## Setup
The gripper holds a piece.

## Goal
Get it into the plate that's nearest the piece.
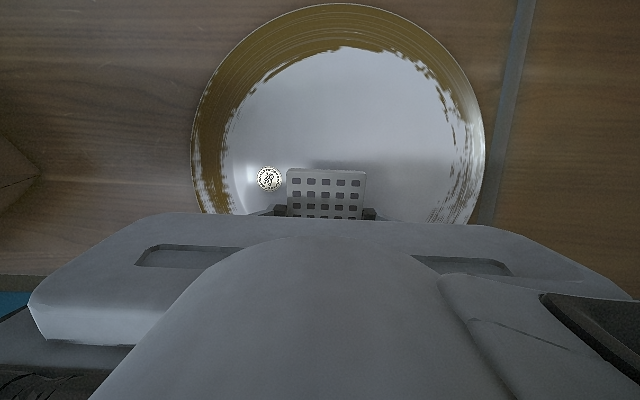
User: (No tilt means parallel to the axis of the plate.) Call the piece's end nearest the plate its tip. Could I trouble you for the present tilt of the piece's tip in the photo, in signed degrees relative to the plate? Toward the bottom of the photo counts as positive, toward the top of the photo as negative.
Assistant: -13.4°
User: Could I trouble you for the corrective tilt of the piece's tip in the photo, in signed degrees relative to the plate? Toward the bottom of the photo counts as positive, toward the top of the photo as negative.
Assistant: +13.4°
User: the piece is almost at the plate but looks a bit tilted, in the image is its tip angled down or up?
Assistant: its tip is angled up.
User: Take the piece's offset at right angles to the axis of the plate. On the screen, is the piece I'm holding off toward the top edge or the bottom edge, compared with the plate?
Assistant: bottom
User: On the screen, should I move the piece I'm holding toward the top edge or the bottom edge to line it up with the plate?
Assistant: top
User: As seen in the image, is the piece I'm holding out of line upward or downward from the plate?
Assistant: downward
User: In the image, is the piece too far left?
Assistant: Yes
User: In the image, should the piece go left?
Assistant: No
